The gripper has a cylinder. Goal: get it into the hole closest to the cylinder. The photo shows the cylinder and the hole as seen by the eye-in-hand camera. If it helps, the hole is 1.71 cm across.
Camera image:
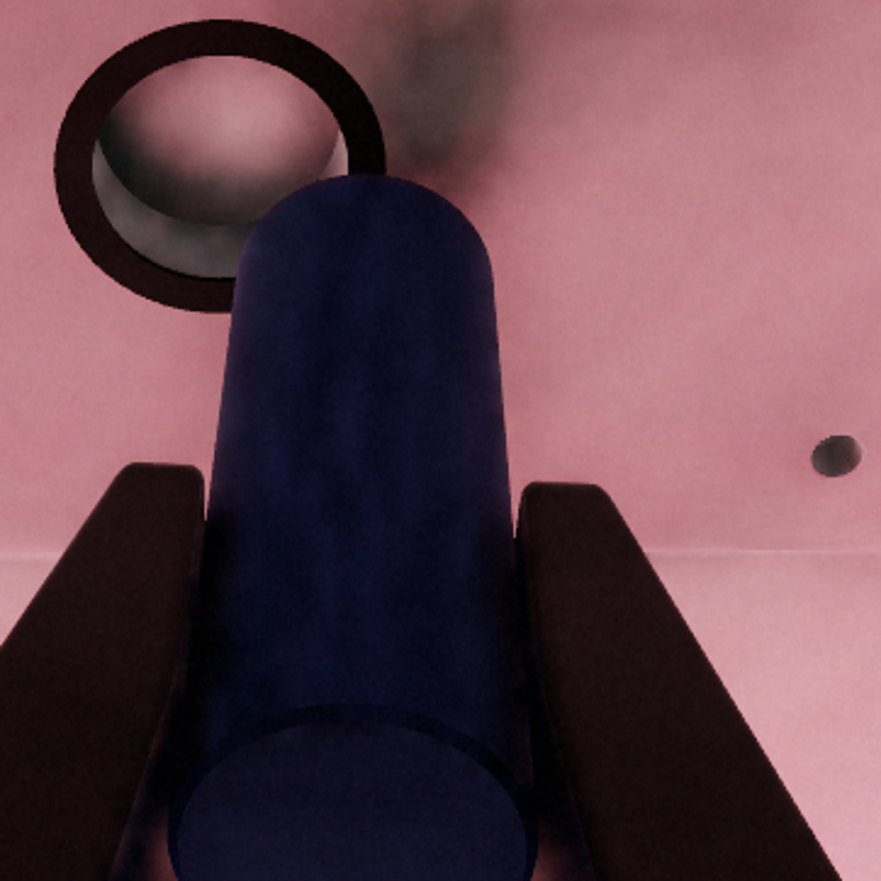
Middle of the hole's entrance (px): [220, 172]
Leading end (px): [364, 283]
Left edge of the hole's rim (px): [92, 184]
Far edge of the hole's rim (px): [233, 282]
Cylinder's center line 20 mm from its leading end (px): [360, 467]
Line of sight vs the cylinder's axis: 30.8°
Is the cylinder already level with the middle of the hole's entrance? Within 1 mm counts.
No
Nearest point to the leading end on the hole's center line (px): [223, 242]
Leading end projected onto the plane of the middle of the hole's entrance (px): [353, 211]
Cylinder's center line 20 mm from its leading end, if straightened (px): [392, 467]
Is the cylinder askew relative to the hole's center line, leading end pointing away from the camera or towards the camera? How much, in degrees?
0.6° away
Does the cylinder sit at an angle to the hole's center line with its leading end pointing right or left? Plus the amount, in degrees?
5.1° right
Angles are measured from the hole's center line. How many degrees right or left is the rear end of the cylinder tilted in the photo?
5.1° left.
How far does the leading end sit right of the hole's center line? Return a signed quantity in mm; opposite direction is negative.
9
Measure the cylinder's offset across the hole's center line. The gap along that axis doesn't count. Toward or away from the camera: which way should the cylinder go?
Toward the camera
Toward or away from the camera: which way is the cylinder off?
Away from the camera
